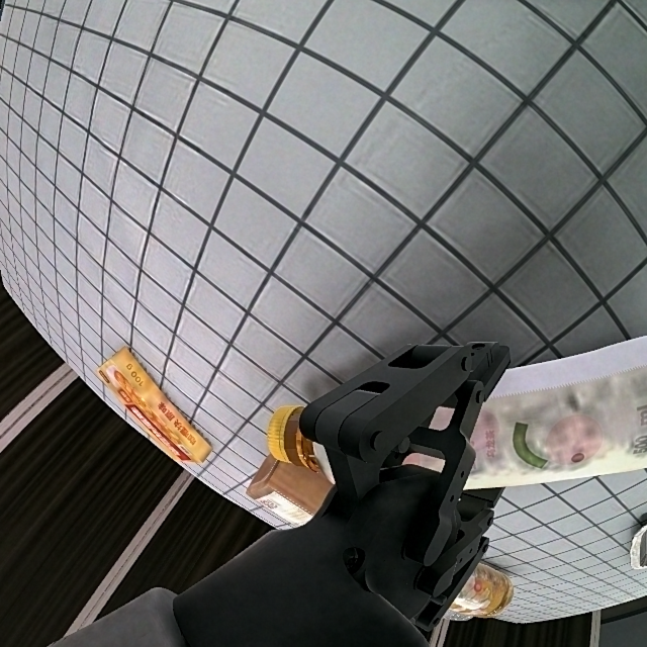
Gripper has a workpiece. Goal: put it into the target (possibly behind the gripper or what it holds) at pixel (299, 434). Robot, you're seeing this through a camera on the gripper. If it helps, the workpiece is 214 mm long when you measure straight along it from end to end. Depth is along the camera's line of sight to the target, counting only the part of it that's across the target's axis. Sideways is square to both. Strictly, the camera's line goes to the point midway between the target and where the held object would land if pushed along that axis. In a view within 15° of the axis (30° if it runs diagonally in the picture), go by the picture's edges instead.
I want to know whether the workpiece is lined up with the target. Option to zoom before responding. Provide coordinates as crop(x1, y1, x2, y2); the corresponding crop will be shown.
crop(230, 390, 350, 510)
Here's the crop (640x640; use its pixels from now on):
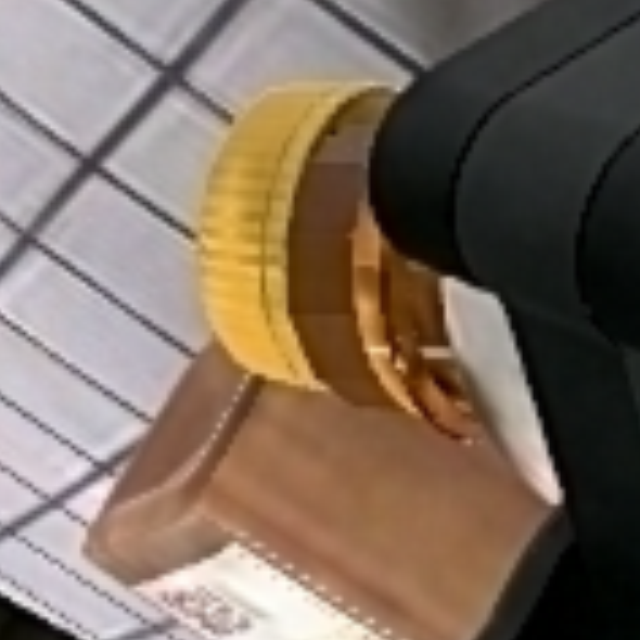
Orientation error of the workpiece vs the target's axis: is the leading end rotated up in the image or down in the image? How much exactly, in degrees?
Down, 5°
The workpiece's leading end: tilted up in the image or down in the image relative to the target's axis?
Down
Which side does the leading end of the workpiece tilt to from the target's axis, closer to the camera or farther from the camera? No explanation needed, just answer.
Farther
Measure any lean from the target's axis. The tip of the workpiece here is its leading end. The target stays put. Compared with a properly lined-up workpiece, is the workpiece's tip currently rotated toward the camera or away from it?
The tip is rotated 4° away from the camera.
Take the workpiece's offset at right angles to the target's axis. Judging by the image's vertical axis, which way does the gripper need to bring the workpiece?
Up
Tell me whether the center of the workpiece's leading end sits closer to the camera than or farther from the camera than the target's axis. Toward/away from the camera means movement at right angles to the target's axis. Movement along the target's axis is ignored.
Closer
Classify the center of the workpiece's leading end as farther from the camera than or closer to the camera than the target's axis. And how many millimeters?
Closer, 11 mm
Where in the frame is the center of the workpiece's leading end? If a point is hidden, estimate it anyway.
[371, 264]
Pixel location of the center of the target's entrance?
[372, 239]
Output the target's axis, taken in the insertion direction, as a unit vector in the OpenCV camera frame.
[-0.89, 0.06, 0.46]
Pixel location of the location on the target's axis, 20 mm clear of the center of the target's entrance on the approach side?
[516, 255]
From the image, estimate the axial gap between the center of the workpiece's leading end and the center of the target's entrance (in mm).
7 mm
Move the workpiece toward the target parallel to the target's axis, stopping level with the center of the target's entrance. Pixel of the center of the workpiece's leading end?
[323, 258]
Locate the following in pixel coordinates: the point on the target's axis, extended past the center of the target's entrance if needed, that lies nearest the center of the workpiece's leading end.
[419, 245]
